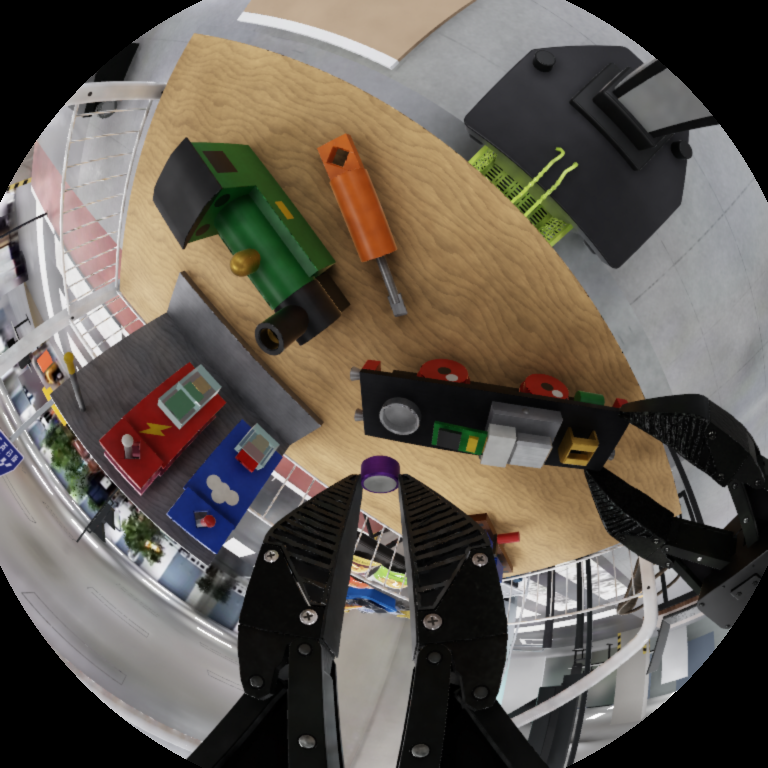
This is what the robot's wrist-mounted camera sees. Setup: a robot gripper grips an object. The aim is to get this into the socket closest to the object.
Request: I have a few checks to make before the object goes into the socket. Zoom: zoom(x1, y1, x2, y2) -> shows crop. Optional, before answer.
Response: zoom(310, 400, 430, 520)
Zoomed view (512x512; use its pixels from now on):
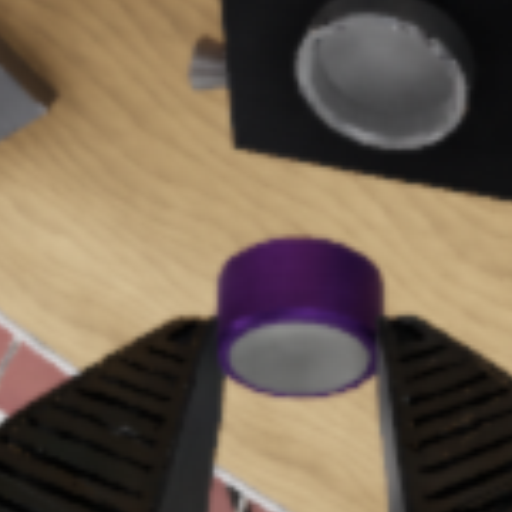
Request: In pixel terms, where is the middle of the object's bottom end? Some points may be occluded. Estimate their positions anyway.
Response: x=300, y=282
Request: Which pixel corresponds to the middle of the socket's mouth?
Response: x=380, y=85
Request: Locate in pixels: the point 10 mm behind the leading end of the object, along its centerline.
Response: x=299, y=359
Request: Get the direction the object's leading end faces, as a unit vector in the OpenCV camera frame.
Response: [0.01, -0.63, 0.77]
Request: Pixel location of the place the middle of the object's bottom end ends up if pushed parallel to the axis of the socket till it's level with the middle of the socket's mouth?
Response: x=383, y=74
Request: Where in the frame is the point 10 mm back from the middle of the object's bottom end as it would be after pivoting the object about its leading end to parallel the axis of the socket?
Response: x=272, y=352
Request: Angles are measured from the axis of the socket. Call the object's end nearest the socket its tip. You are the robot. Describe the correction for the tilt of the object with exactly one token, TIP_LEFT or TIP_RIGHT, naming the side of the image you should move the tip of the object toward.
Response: TIP_RIGHT
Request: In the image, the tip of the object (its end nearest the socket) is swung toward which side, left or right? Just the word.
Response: left
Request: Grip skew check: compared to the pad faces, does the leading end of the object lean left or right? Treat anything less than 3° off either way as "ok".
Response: ok
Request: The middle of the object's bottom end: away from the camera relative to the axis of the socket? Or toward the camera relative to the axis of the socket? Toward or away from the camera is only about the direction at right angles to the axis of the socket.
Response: Toward
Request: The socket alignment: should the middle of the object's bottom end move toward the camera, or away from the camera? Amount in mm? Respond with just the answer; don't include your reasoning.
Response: Away, 2 mm
